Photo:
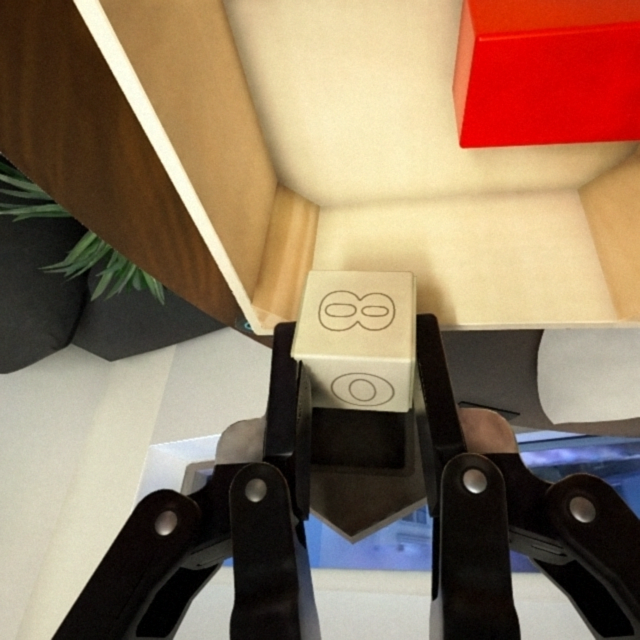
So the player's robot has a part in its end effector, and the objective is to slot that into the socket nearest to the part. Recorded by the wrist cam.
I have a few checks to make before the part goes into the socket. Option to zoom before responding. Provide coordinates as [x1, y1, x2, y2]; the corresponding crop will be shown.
[240, 240, 500, 500]
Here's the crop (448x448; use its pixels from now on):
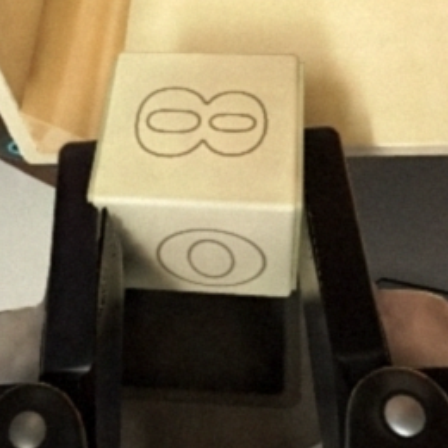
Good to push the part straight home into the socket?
No. Swing the part's back end 3° to the near side, pivoting on its leading end. Shift the part 3 mm left and 8 mm to the near side. Then slide it straight in.
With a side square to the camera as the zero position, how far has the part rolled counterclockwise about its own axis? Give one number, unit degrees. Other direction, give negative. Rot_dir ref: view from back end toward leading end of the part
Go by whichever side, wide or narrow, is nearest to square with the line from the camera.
-7
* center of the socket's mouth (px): [200, 309]
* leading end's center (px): [210, 220]
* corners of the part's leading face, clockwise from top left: [135, 151], [297, 157], [297, 300], [116, 288]
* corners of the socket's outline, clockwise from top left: [122, 233], [285, 238], [288, 396], [106, 385]
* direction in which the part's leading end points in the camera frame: [0.11, 0.58, 0.81]
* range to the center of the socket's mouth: 16.2 cm
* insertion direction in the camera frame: [0.09, 0.54, 0.83]
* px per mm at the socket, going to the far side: 4.8
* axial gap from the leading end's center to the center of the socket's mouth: 23 mm
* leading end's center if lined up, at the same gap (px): [196, 260]
